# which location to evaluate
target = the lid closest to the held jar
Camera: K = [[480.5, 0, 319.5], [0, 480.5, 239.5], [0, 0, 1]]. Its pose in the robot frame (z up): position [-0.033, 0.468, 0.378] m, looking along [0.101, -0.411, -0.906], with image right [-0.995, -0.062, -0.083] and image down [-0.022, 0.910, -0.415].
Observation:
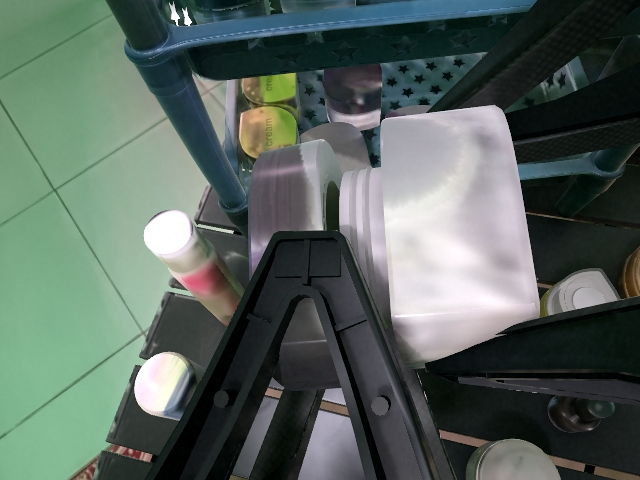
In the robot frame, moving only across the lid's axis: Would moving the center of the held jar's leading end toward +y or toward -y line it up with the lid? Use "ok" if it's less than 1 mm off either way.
+y
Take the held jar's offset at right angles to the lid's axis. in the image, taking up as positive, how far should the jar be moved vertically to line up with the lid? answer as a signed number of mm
-3 mm
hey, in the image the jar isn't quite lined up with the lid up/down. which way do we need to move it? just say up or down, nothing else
down
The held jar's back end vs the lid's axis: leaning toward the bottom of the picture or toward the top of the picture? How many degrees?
down, 3 degrees
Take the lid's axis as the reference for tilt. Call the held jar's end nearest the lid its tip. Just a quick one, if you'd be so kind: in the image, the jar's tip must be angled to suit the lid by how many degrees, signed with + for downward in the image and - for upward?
+3°
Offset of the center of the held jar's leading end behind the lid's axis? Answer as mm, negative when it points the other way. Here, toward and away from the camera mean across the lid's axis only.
+1
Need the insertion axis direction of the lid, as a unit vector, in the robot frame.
[0.98, 0.11, -0.15]
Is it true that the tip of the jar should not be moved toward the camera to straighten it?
No
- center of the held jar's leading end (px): (355,249)
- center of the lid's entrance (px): (345,262)
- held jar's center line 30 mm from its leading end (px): (492,236)
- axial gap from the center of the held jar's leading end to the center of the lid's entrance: 3 mm
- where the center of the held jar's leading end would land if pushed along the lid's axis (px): (344,250)
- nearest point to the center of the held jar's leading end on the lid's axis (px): (357,260)
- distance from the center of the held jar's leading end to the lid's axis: 3 mm
